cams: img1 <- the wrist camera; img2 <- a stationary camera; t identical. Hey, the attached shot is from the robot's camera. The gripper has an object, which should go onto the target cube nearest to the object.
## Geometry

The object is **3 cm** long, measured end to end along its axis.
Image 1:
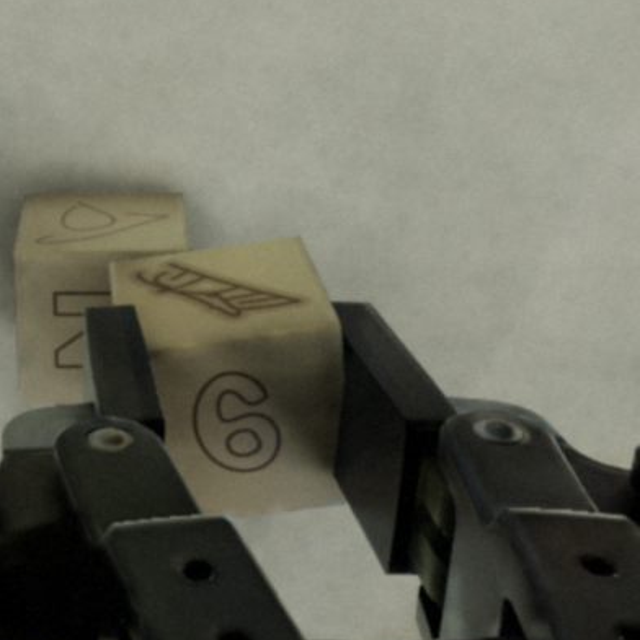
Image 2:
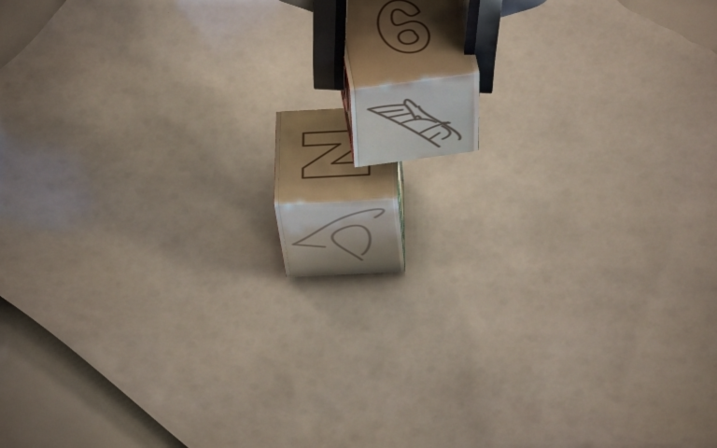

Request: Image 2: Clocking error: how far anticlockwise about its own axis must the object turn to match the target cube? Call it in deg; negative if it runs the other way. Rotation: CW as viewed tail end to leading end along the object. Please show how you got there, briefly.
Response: Across its leading end, its midline runs from [345, 120] to [467, 103]
Matched to the target cube, that would run from [344, 113] to [468, 110]
So it's rolled about 8° anticlockwise
So: -8
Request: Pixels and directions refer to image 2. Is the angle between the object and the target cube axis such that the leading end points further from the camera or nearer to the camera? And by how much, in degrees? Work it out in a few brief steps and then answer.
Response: Leading end at [406, 111]
20 mm back along its center line: [405, 58]
If it were straight, that would be at [401, 56]
The difference has a component of 2.4 px nearer to the camera
At about 3.22 px/mm, that's 2.4 / 3.22 = 0.7 mm
Its tail end leans asin(0.7 / 20) = 2° that way, so its leading end points further from the camera
So: 2° further
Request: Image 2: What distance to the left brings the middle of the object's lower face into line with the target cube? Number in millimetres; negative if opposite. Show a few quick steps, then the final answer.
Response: Leading end at [406, 111], target cube at [336, 153]
Gap along the axis ≈ 8.9 mm
Pushed straight on, it lands at [408, 135]
Its miss has a component of 74.5 px to the right
Scale that way ≈ 4.14 px/mm
Offset = 74.5 / 4.14 = 18.0 mm
So: +18.0
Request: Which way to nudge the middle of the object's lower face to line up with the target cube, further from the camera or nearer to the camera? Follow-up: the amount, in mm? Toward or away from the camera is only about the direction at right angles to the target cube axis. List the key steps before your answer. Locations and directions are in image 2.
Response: Image 2: leading end at [406, 111], target cube at [336, 153]
Image 1: leading end at [212, 330], target cube at [102, 330]
Let g be the gap along the axis, d the offset away from image 2's camera, and s the offset to the right in image 2
s ≈ 18.0 mm
In image 2 it looks 7.7 mm out along the axis: 0.64 g + 0.77 d - 0.02 s = 7.7
In image 1 it looks -0.4 mm out along the axis: 0.45 g - 0.89 d - 0.09 s = -0.4
Solving: g = 8.9 mm, d = 3.1 mm
So: 3.1 mm nearer
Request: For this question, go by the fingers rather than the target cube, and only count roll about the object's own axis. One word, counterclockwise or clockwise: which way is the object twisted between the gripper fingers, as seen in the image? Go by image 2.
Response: counterclockwise
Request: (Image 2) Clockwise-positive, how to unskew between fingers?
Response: +10°
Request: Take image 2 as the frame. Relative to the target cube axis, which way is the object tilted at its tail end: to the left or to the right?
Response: right
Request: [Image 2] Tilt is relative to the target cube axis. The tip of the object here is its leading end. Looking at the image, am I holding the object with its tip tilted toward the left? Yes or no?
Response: Yes
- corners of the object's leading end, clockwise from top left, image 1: [108, 261], [298, 233], [312, 396], [133, 419]
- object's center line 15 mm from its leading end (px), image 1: [224, 378]
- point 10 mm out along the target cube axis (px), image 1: [102, 357]
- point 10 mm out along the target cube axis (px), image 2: [332, 127]
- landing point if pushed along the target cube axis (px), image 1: [208, 306]
